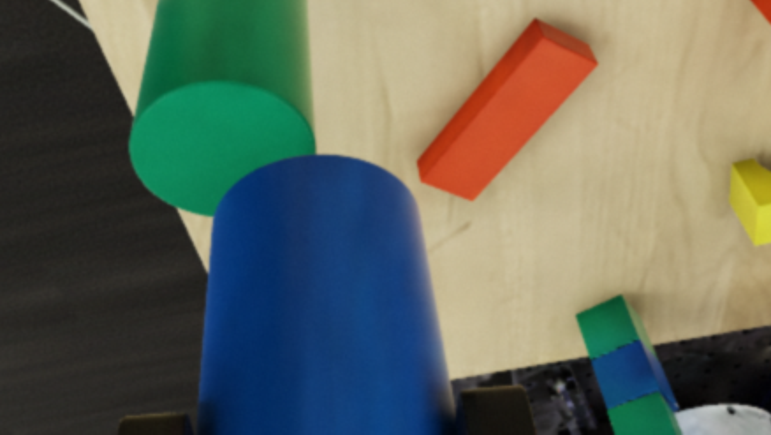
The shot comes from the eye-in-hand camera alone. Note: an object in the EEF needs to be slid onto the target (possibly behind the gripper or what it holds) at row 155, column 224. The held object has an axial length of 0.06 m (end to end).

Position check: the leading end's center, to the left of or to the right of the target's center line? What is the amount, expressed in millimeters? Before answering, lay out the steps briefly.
Leading end at (317, 227), target at (224, 155)
Gap along the axis ≈ 18.0 mm
Pushed straight on, it lands at (312, 142)
Its miss has a component of 88.4 px to the right
Scale that way ≈ 6.35 px/mm
Offset = 88.4 / 6.35 = 13.9 mm
Answer: right, 13.9 mm

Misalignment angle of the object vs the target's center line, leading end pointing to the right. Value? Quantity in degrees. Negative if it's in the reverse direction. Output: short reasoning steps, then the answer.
Leading end at (317, 227)
20 mm back along its center line: (323, 349)
If it were straight, that would be at (324, 348)
The difference has a component of 0.7 px to the left
At about 8.1 px/mm, that's 0.7 / 8.1 = 0.1 mm
Its rear end leans asin(0.1 / 20) = 0° that way
Answer: 0

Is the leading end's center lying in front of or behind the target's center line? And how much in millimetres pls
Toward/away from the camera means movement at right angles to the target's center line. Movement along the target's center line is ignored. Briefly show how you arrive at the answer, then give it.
Leading end at (317, 227), target at (224, 155)
Gap along the axis ≈ 18.0 mm
Pushed straight on, it lands at (312, 142)
Its miss has a component of 13.2 px toward the viewer
Scale that way ≈ 4.67 px/mm
Offset = 13.2 / 4.67 = 2.8 mm
Answer: in front, 2.8 mm
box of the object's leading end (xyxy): [212, 151, 420, 291]
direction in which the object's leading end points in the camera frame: [-0.08, -0.65, 0.75]
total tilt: 1°
